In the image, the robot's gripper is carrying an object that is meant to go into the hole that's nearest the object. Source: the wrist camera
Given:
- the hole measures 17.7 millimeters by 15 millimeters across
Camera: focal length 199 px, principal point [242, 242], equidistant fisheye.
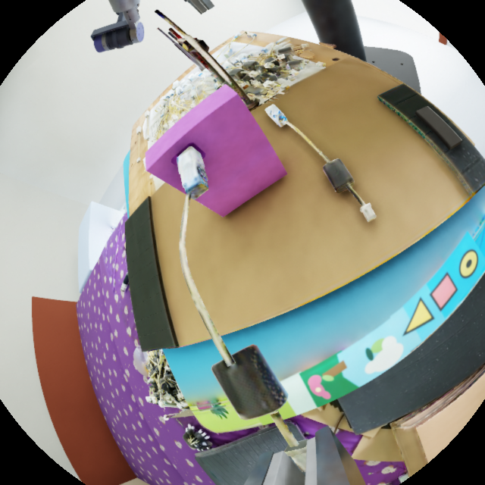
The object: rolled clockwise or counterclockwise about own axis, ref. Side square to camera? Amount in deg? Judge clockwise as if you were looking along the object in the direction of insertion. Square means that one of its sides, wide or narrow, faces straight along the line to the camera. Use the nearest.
counterclockwise, 30°
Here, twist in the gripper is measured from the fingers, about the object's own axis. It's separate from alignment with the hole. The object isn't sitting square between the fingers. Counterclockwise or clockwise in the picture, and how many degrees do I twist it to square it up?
Clockwise, 15°
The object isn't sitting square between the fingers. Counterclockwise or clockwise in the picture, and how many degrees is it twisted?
Counterclockwise, 15°
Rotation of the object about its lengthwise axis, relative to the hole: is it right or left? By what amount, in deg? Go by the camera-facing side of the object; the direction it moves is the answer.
left, 1°
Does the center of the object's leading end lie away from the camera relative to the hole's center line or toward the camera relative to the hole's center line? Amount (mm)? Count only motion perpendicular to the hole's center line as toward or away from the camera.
toward, 5.7 mm
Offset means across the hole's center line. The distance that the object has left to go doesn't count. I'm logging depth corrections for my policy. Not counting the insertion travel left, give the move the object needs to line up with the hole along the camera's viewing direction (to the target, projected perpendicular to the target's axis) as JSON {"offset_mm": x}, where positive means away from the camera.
{"offset_mm": 5.7}
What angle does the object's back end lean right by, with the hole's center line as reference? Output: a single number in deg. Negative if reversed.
-1
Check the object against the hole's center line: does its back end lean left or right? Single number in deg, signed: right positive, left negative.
-1
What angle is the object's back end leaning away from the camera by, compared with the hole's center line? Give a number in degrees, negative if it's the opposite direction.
-1
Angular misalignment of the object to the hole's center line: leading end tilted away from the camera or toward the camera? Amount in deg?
away, 1°
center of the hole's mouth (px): [188, 157]
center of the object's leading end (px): [188, 155]
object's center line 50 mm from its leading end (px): [210, 226]
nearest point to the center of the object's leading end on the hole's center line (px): [190, 163]
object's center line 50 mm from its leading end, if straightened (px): [212, 227]
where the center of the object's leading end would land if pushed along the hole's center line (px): [186, 150]
